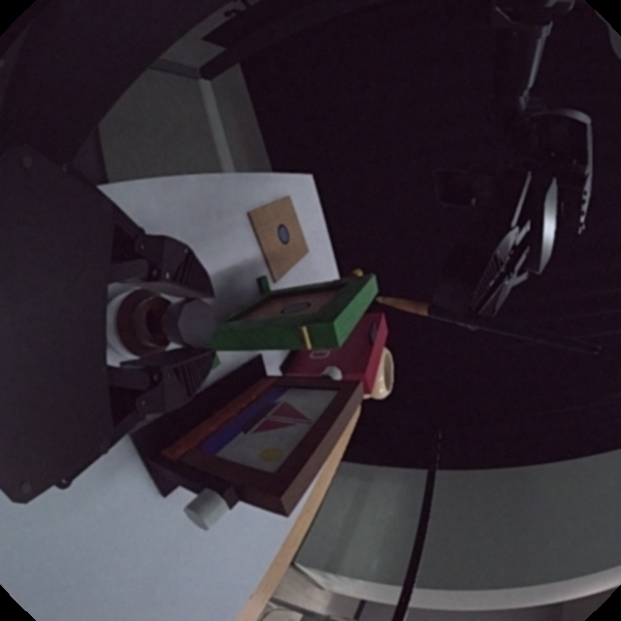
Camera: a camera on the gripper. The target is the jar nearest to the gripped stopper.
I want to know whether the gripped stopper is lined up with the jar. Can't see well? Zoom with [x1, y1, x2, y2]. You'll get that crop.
[120, 280, 220, 380]
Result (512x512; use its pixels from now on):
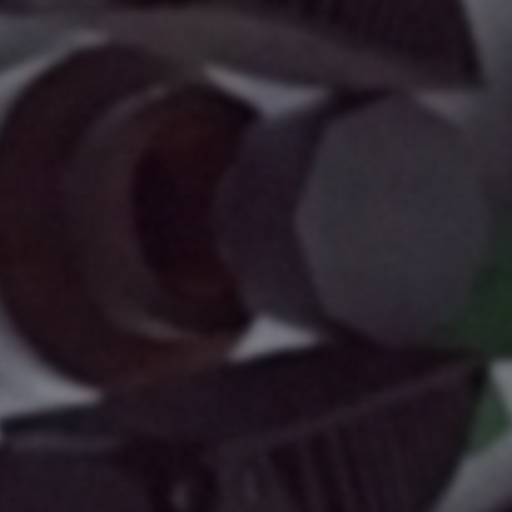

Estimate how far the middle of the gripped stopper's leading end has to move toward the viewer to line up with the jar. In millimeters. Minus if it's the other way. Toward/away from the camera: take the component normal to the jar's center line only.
8.4

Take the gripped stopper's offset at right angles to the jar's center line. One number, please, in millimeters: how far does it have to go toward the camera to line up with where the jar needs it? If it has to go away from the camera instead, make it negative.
+8.4 mm
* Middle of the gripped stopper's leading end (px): (269, 218)
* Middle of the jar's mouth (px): (207, 209)
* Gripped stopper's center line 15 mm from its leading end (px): (332, 219)
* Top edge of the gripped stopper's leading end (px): (263, 144)
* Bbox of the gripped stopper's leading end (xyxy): [208, 144, 326, 292]
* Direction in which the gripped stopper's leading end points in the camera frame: [-0.88, 0.03, 0.47]
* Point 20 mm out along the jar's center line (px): (289, 197)
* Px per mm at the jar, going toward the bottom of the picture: 7.5
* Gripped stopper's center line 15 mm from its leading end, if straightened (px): (332, 210)
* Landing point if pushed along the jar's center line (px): (258, 219)
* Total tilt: 4°
